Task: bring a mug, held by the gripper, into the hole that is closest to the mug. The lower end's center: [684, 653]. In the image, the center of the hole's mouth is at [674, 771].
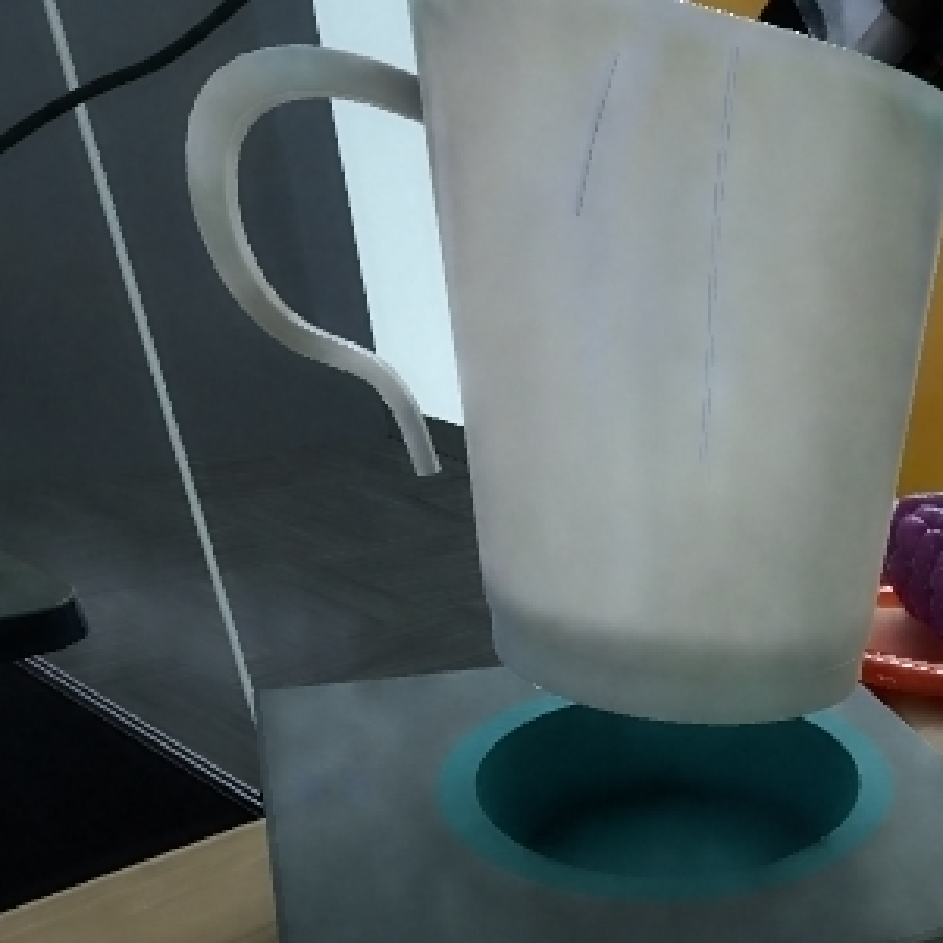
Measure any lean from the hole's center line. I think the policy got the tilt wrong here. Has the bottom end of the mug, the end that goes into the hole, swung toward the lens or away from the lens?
toward
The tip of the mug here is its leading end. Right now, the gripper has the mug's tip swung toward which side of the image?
Left
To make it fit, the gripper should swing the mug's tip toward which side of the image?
Right
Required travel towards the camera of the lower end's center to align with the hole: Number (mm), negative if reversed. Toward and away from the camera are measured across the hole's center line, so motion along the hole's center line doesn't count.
+8.6
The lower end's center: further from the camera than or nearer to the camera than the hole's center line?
Further
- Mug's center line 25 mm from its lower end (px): [690, 507]
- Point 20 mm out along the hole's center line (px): [670, 667]
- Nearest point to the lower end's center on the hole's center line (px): [671, 672]
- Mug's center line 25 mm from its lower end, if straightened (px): [679, 508]
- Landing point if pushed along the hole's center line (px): [687, 749]
